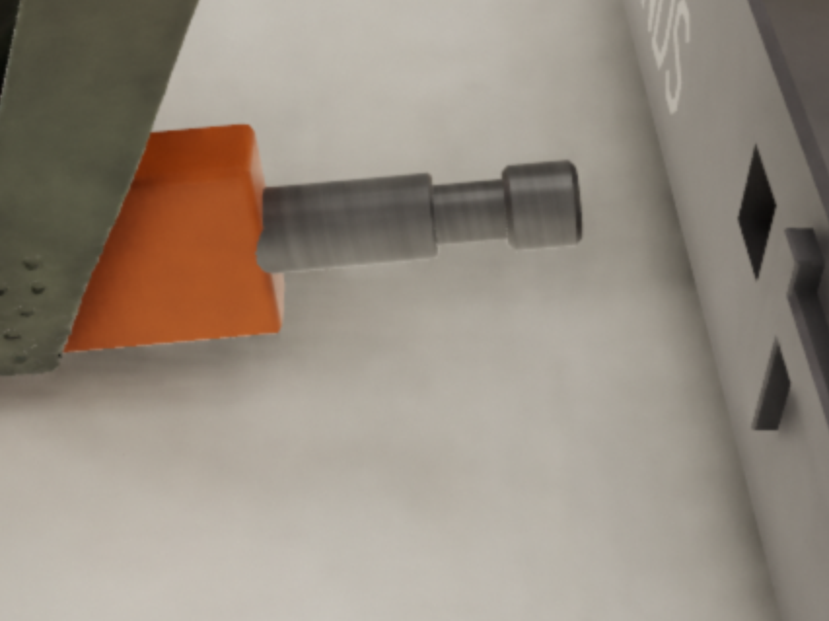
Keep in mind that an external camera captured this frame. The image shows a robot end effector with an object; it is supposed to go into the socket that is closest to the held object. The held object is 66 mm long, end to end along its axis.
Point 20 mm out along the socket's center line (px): (545, 211)
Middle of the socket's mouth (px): (756, 212)
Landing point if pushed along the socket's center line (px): (760, 203)
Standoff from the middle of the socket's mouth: 17.1 mm
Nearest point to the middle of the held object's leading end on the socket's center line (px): (575, 211)
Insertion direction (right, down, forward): [1.00, 0.00, 0.09]

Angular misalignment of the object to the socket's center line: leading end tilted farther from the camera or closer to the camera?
Closer
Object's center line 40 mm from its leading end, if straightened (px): (135, 199)

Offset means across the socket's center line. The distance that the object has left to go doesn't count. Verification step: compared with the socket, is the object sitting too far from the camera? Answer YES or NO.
NO

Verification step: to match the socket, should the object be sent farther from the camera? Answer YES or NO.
YES
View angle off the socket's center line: 75 deg
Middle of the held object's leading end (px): (578, 202)

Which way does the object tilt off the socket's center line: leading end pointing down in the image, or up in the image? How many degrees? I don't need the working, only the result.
Up, 6 deg

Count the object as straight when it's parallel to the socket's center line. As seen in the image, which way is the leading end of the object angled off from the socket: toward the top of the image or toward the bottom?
top
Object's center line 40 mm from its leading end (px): (144, 242)
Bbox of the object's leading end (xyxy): [573, 159, 583, 245]
